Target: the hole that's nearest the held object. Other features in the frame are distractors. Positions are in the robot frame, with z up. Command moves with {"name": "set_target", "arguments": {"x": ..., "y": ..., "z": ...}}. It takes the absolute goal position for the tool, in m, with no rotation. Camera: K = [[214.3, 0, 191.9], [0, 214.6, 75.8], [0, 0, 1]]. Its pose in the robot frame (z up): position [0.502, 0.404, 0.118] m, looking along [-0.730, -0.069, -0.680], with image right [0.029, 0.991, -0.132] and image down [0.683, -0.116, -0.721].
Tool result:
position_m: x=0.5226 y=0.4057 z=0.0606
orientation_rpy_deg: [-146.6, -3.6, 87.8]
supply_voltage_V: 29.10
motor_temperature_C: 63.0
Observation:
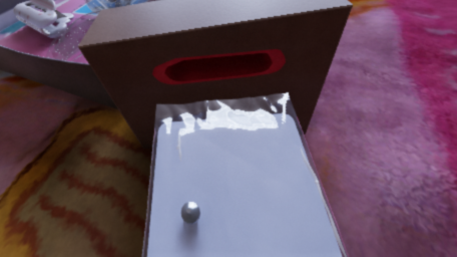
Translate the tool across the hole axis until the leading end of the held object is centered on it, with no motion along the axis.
{"name": "set_target", "arguments": {"x": 0.5226, "y": 0.4067, "z": 0.0535}}
